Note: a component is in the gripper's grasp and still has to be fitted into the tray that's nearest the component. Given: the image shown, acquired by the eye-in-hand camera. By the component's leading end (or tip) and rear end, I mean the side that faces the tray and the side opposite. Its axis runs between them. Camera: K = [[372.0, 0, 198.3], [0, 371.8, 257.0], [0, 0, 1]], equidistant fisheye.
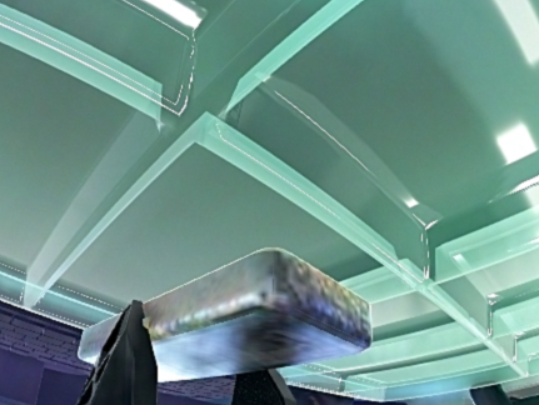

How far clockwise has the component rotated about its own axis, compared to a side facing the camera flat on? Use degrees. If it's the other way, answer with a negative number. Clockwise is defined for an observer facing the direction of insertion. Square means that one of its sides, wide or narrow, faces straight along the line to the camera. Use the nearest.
35

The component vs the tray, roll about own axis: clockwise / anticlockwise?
Clockwise

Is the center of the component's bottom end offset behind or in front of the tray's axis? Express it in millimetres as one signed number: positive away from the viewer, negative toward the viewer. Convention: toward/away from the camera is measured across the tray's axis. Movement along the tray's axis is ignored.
-6.4

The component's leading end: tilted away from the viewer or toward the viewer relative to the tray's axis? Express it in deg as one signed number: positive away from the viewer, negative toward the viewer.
1

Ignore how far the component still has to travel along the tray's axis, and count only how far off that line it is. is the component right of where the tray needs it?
yes

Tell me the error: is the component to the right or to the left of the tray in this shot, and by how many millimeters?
To the right, 9.5 millimeters
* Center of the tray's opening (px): (172, 304)
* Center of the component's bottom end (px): (196, 320)
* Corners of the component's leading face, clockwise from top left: (82, 327), (274, 237), (374, 301), (163, 354)
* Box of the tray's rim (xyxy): [30, 140, 412, 351]
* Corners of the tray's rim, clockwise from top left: (192, 140), (412, 287), (166, 351), (30, 307)
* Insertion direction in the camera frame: [0.13, -0.88, 0.46]
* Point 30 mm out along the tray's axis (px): (159, 383)
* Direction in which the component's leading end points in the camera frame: [0.13, -0.87, 0.48]
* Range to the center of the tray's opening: 14.0 cm
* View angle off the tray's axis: 70°
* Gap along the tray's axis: 7.0 mm
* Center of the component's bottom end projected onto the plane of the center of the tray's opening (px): (198, 302)
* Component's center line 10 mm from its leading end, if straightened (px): (192, 347)
